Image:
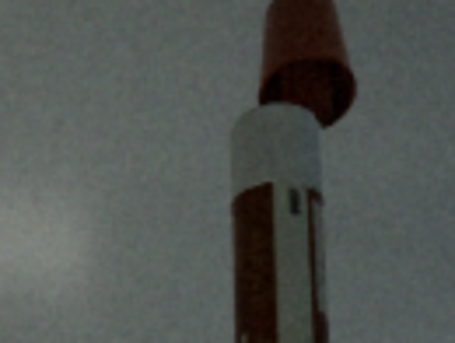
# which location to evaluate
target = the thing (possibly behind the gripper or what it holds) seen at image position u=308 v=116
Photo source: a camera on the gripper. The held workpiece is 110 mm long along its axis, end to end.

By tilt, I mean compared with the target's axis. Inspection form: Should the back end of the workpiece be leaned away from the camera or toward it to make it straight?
The back end should be leaned 10.7° toward the camera.
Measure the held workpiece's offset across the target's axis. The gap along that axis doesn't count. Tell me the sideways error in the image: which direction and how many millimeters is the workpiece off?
Left, 6.8 mm
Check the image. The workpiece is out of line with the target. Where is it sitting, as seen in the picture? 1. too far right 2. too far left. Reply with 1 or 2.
2
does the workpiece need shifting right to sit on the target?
yes
